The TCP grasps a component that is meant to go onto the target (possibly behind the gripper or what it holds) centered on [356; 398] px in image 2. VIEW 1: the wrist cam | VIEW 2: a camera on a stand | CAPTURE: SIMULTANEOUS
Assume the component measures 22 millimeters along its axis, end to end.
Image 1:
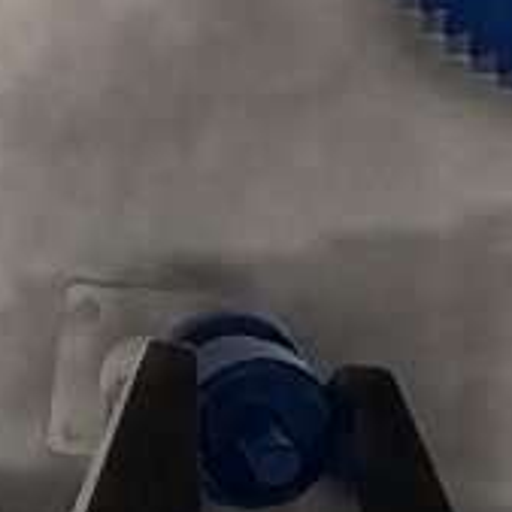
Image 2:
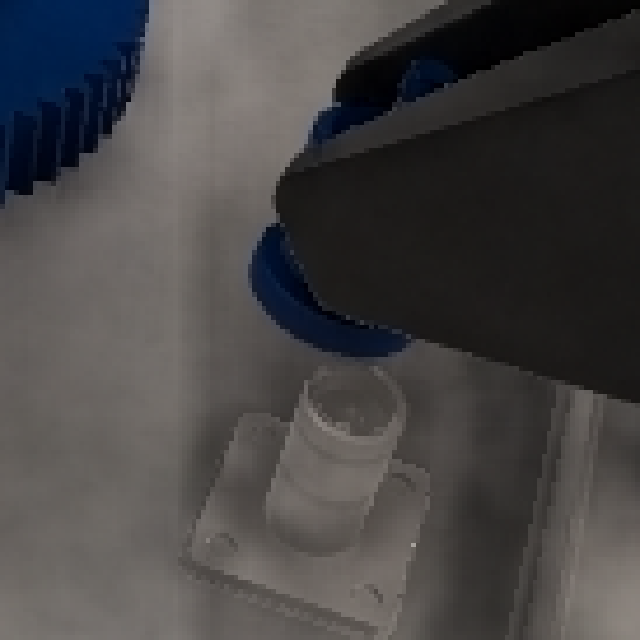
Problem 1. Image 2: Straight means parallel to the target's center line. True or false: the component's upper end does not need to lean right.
true

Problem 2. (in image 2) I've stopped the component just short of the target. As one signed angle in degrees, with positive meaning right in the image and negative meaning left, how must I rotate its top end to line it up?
-4°

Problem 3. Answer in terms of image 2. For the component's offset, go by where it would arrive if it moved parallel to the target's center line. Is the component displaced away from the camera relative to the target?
Yes

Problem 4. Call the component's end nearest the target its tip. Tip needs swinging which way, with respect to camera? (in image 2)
Away from the camera.

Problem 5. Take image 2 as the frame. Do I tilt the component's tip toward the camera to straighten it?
No.

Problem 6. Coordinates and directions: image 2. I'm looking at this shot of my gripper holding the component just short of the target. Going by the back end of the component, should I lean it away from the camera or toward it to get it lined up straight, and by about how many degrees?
Toward the camera, 7°

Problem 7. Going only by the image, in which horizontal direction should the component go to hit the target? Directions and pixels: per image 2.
Rightward

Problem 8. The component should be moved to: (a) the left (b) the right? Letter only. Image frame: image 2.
b
